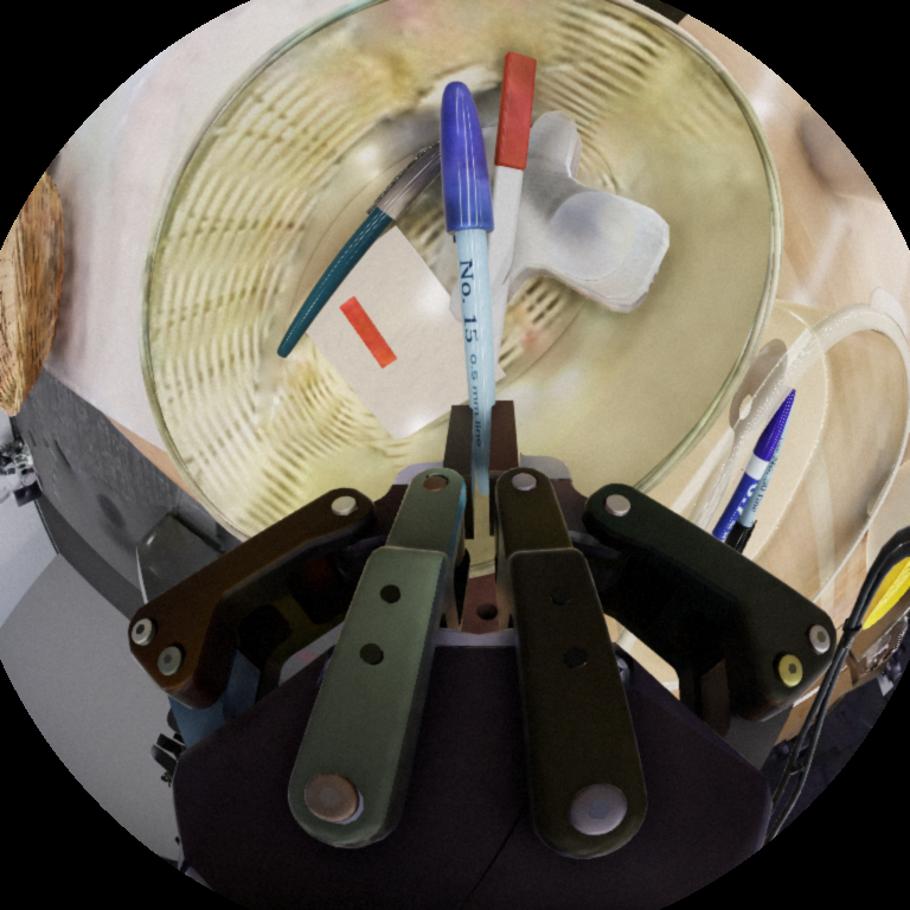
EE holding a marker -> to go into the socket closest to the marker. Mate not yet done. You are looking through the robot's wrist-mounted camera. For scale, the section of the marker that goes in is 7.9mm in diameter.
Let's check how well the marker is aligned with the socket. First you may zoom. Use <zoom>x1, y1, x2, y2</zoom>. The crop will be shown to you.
<zoom>350, 440, 620, 710</zoom>
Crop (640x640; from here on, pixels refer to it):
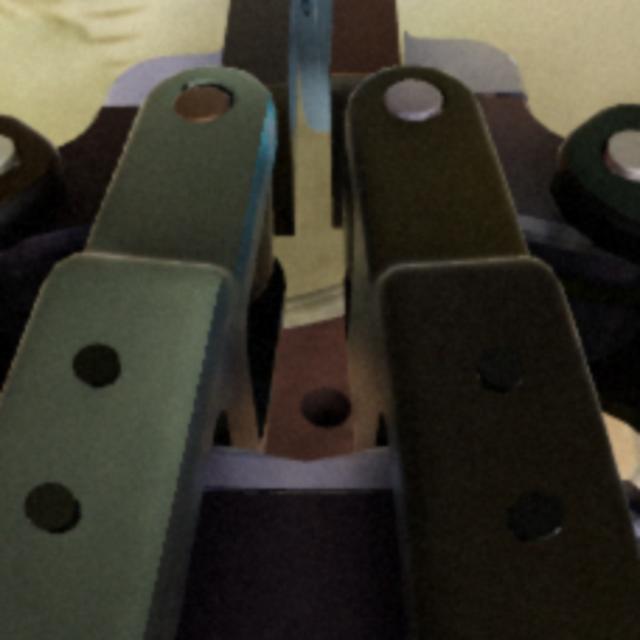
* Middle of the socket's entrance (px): [326, 407]
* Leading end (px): [324, 125]
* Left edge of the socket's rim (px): [300, 405]
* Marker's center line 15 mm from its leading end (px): [320, 34]
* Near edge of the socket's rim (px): [324, 428]
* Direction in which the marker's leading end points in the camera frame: [0.07, 0.90, 0.44]
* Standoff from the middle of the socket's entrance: 72 mm
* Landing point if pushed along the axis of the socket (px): [302, 403]
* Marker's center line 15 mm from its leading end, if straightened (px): [329, 37]
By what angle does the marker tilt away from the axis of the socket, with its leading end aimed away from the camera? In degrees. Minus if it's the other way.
-3.6
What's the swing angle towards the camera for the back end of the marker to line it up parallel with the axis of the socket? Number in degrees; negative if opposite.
3.6
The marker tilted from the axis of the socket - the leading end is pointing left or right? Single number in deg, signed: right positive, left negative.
4.9
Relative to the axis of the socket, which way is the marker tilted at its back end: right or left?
Left
